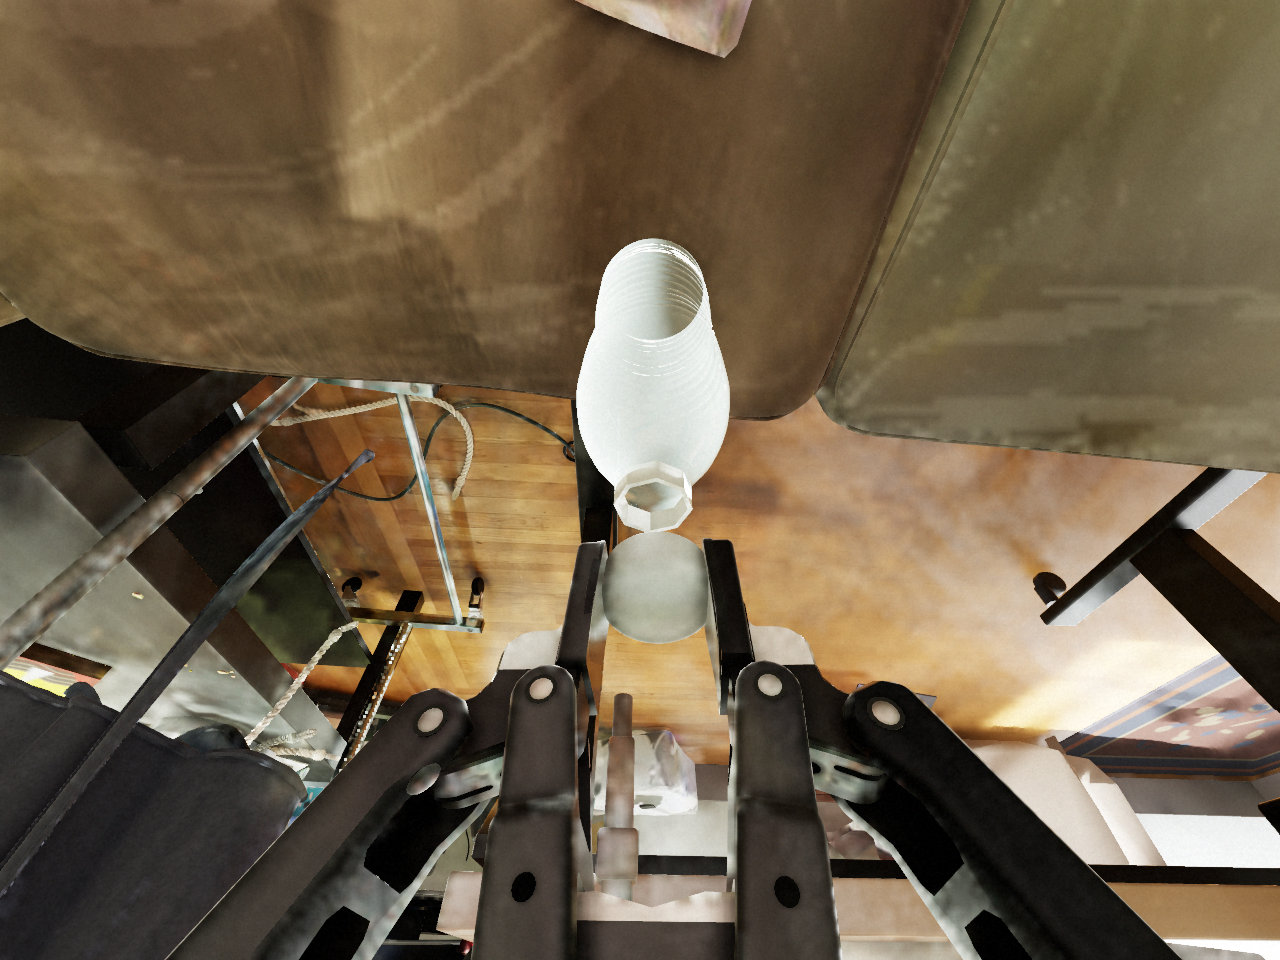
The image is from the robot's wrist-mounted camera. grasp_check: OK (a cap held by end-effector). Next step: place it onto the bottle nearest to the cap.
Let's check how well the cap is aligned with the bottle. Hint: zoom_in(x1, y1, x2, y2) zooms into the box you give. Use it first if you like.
zoom_in(540, 400, 780, 640)
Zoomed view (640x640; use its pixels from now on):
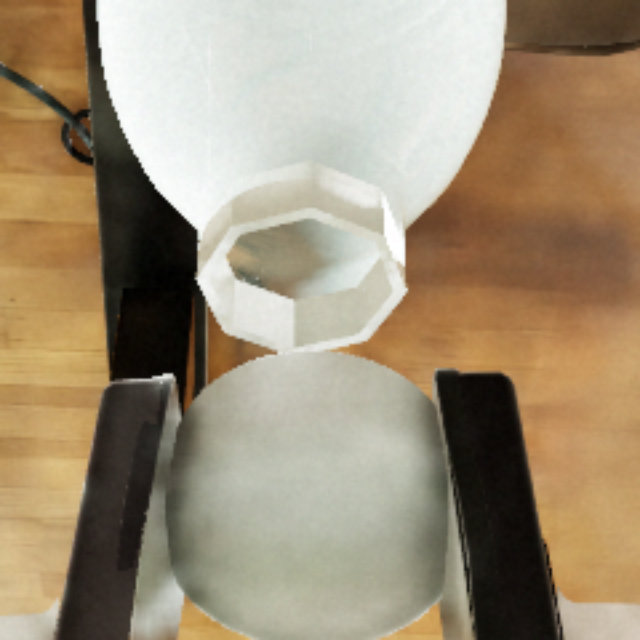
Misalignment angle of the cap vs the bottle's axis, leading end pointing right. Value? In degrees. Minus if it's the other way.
1
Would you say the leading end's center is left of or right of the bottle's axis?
Right
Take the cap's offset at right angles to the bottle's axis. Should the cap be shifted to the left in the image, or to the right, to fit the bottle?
It should be shifted to the left.
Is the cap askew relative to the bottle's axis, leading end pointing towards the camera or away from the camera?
Away
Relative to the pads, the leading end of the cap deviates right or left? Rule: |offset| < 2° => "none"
none
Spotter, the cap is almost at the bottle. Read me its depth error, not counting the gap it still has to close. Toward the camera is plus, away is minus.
-1.6 mm
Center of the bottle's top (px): [301, 286]
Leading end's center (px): [312, 466]
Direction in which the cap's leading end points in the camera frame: [0.04, -0.48, 0.88]
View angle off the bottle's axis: 45°
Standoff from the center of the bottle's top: 24.5 mm
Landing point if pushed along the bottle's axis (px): [309, 296]
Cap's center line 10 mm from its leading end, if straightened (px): [314, 550]
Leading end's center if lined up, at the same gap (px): [304, 456]
